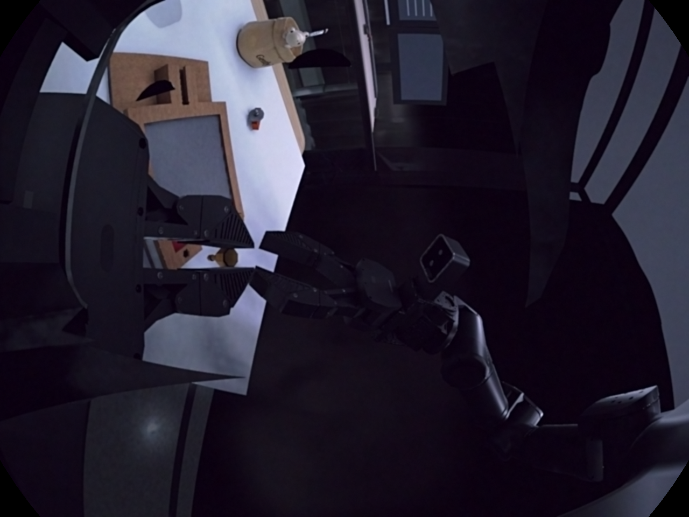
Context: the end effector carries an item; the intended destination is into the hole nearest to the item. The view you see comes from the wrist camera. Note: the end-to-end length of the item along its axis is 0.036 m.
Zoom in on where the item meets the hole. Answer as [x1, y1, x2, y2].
[150, 210, 250, 310]
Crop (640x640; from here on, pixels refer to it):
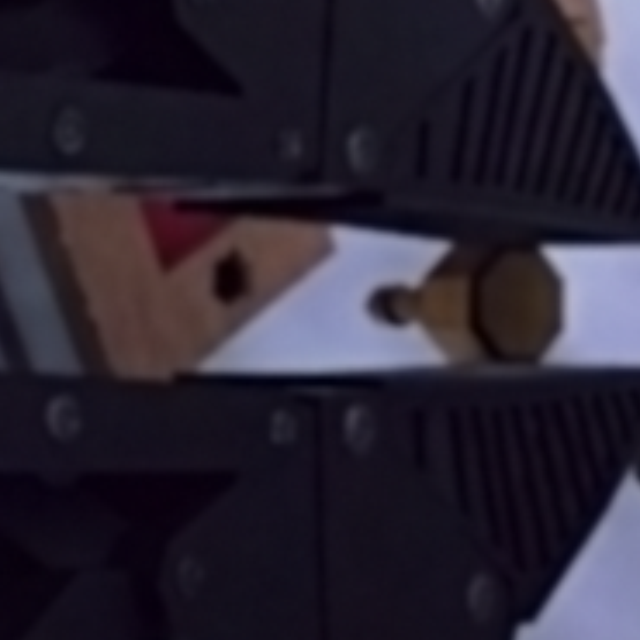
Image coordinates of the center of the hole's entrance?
(233, 281)
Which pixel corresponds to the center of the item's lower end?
(371, 305)
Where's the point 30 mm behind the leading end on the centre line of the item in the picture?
(492, 304)
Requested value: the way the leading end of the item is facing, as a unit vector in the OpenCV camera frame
[-0.86, 0.00, 0.50]
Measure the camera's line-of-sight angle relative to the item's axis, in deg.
31 degrees
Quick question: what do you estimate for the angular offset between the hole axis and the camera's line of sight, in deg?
46 degrees
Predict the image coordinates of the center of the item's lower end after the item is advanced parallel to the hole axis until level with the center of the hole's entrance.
(220, 301)
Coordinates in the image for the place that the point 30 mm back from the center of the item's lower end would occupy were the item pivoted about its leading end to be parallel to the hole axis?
(546, 311)
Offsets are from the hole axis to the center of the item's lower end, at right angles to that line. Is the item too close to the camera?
Yes.
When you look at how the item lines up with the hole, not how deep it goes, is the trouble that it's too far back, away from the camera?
No
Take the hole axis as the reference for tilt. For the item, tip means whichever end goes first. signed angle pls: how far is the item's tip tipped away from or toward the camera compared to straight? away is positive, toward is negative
+19°
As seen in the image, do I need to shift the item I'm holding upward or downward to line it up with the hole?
upward
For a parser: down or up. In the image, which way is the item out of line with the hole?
down
